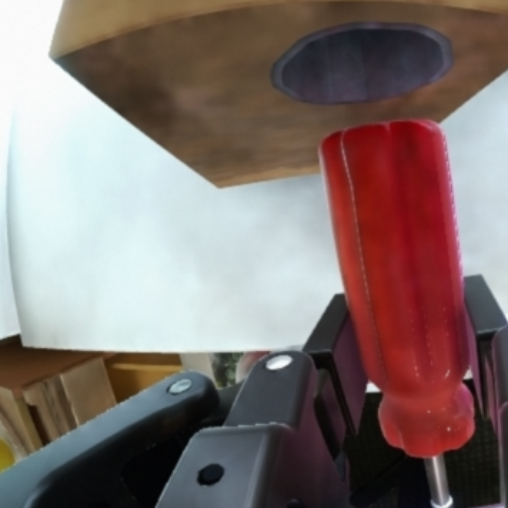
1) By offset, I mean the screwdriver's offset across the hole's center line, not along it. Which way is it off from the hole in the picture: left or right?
Right
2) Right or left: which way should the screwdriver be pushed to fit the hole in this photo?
It should be pushed to the left.
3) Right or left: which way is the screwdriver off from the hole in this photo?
It's off to the right.
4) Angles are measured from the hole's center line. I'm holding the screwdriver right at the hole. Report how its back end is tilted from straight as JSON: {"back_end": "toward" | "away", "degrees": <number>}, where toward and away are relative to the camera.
{"back_end": "away", "degrees": 11}
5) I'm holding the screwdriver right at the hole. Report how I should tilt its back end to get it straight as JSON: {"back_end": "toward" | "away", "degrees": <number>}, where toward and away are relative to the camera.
{"back_end": "toward", "degrees": 11}
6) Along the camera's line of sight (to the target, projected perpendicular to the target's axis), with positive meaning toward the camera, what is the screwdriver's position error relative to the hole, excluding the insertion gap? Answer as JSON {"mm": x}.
{"mm": -14.2}
